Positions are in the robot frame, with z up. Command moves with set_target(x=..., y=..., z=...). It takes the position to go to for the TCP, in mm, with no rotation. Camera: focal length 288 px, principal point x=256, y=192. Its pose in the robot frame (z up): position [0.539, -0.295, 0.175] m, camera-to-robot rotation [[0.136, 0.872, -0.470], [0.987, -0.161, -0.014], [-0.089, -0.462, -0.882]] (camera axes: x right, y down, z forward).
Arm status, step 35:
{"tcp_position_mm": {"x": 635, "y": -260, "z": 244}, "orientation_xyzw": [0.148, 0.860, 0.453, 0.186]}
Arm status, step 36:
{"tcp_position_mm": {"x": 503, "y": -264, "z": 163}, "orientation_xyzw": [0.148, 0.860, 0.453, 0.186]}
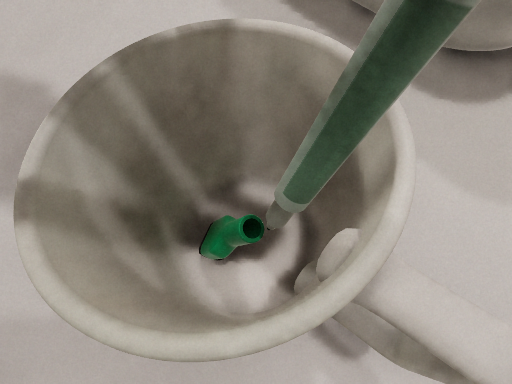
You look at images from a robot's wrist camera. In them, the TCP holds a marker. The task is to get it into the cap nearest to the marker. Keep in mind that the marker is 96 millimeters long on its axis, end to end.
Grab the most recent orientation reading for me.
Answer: [0.148, 0.860, 0.453, 0.186]
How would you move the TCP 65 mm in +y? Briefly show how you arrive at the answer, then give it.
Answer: Now at {"x": 503, "y": -264, "z": 163}
Move by {"x": 0, "y": 65, "z": 0}
x: 503 + 0 = 503
y: -264 + 65 = -199
z: 163 + 0 = 163
Answer: set_target(x=503, y=-199, z=163)
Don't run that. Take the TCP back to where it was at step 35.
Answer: set_target(x=635, y=-260, z=244)
